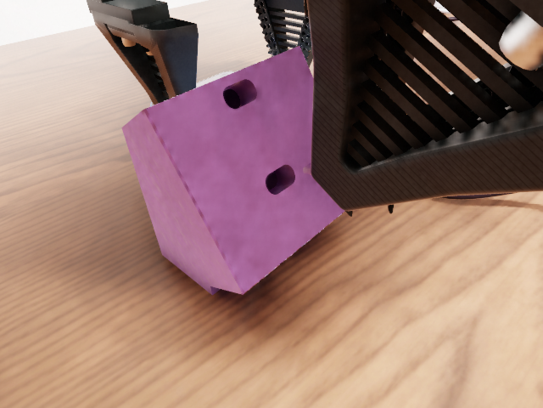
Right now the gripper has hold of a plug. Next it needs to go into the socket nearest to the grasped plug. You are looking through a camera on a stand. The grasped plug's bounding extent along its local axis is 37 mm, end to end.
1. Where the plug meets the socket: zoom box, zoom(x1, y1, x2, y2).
zoom(230, 120, 340, 230)
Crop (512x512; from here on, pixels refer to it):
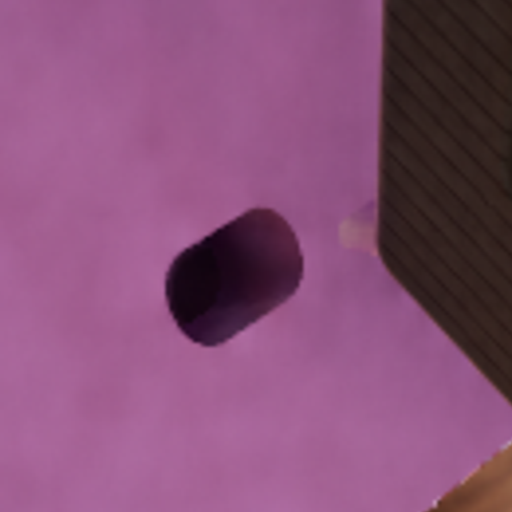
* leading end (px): (378, 212)
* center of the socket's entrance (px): (236, 276)
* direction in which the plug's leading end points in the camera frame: [-0.66, -0.17, 0.73]

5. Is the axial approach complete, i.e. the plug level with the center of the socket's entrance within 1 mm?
no
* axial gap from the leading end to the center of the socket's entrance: 15 mm
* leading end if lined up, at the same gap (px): (371, 251)
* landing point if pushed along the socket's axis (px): (243, 240)

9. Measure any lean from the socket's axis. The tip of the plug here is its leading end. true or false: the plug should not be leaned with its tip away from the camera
false

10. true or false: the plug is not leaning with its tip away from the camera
true

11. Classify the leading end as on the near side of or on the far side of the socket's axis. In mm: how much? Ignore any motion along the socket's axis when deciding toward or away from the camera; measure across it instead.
far side, 1 mm

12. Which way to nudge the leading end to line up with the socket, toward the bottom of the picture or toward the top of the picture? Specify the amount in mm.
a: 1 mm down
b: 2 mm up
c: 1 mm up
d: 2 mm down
d

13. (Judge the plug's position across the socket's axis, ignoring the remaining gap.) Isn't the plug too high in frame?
Yes
